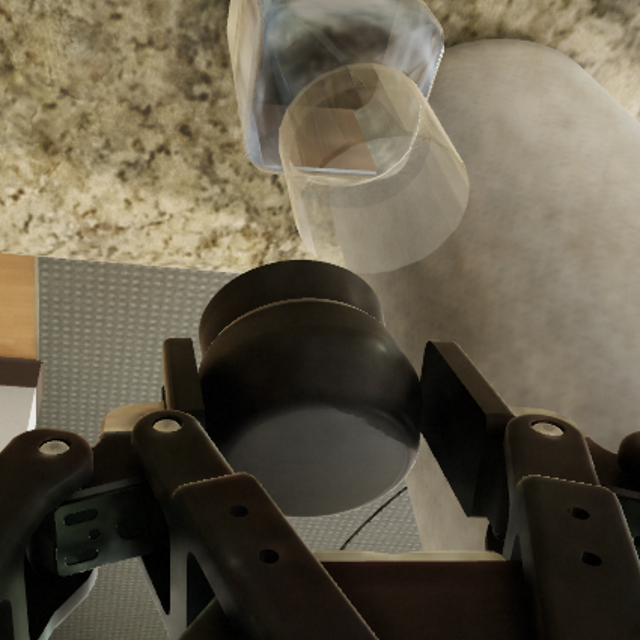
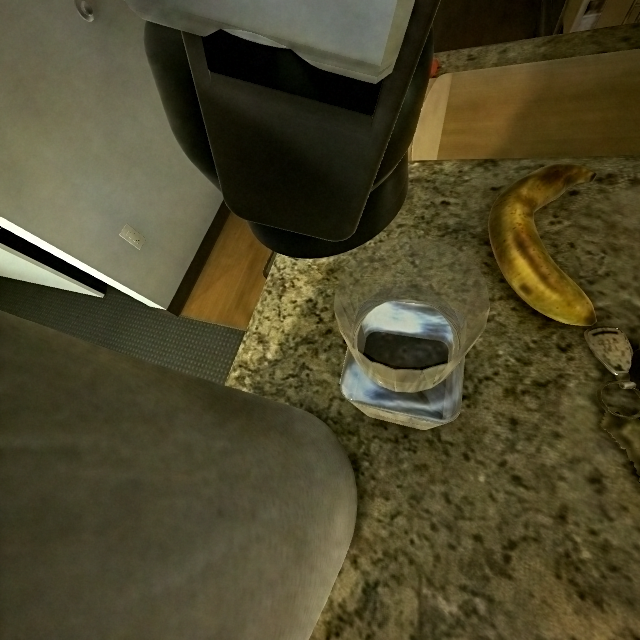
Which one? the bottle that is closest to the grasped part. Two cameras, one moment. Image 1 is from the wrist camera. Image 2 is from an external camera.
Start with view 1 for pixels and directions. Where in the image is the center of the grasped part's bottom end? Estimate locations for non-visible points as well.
(289, 331)

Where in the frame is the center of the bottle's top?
(382, 210)

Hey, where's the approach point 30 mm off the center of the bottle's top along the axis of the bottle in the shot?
(411, 287)

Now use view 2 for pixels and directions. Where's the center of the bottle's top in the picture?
(405, 295)

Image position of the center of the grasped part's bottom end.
(322, 190)

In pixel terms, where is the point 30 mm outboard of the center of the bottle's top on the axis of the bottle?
(410, 224)

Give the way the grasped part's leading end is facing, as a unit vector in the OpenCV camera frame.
[0.23, 0.38, 0.90]

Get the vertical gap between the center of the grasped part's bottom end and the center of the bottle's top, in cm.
1.87

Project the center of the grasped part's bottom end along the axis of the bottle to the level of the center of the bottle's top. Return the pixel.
(335, 233)

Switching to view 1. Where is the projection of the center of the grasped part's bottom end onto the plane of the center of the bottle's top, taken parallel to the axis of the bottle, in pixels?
(281, 284)

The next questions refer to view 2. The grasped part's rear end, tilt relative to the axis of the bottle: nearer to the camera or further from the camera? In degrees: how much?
1 degree nearer

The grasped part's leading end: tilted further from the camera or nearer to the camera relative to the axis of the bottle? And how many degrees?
1 degree further

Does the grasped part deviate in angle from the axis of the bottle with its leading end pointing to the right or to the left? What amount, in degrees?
1 degree left

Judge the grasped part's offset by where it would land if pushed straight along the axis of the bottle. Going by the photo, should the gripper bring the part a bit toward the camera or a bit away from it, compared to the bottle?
A bit toward the camera, 28.9 mm.

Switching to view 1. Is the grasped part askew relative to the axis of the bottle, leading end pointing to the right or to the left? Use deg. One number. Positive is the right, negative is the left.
-1
